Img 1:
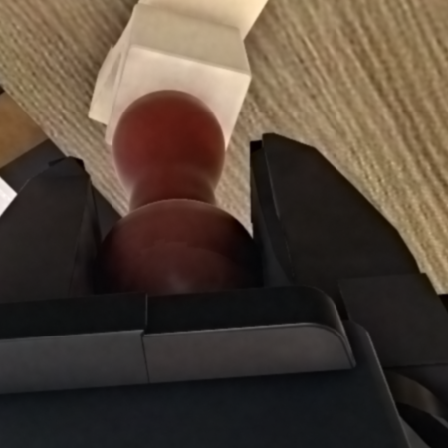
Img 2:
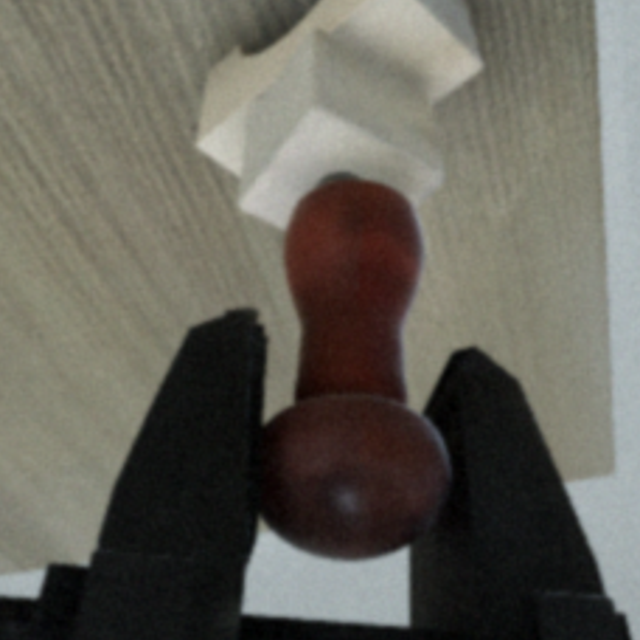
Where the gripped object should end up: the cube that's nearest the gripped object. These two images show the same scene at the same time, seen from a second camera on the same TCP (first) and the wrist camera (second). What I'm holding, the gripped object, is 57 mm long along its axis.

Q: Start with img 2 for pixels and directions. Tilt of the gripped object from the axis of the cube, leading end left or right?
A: Right

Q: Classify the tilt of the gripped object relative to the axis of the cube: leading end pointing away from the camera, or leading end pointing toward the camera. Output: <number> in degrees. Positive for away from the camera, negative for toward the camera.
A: -2

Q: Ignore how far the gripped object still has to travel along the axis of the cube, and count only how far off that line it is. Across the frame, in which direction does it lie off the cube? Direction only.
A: right

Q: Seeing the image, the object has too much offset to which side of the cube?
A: The right
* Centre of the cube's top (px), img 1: (176, 112)
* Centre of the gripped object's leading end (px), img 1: (167, 134)
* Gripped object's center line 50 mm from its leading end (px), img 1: (179, 292)
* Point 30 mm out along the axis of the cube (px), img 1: (177, 189)
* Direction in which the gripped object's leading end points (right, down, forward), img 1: [-0.04, -0.46, 0.88]
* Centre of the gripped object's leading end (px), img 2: (354, 224)
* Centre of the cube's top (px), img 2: (340, 194)
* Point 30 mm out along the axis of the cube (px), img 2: (346, 320)
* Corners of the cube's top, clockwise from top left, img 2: (316, 107), (450, 180), (360, 267), (231, 208)
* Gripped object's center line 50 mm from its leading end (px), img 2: (348, 494)
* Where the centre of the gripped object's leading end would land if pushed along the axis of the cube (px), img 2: (352, 193)
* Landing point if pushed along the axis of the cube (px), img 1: (168, 115)
